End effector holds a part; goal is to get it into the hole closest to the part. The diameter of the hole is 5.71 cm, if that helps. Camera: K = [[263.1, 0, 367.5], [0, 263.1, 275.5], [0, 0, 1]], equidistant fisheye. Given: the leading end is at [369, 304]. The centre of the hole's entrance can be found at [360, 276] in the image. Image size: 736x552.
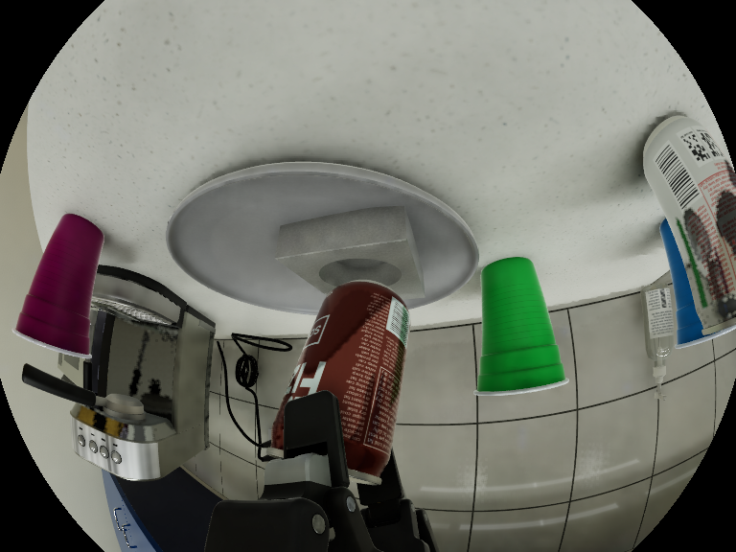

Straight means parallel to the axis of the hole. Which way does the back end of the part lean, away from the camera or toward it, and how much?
Toward the camera, 26 degrees.
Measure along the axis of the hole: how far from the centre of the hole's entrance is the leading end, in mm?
21.8 mm
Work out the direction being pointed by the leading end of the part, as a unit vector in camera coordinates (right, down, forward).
[0.20, -0.66, 0.73]
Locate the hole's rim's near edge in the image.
[359, 258]
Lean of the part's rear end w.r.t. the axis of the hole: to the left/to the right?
left
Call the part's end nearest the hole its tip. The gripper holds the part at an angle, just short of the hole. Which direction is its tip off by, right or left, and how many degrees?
Right, 12 degrees
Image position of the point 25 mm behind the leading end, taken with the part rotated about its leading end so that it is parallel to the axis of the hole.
[369, 343]
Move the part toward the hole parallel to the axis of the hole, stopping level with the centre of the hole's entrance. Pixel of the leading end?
[369, 273]
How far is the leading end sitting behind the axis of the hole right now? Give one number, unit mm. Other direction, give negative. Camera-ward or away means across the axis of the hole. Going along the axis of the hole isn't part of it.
-5.2
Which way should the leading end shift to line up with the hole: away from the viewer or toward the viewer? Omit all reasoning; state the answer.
away
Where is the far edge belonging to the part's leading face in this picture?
[365, 325]
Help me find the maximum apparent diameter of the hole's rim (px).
83
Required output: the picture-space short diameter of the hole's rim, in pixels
31
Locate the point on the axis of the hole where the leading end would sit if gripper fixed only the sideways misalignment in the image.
[359, 306]
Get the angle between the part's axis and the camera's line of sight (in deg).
49
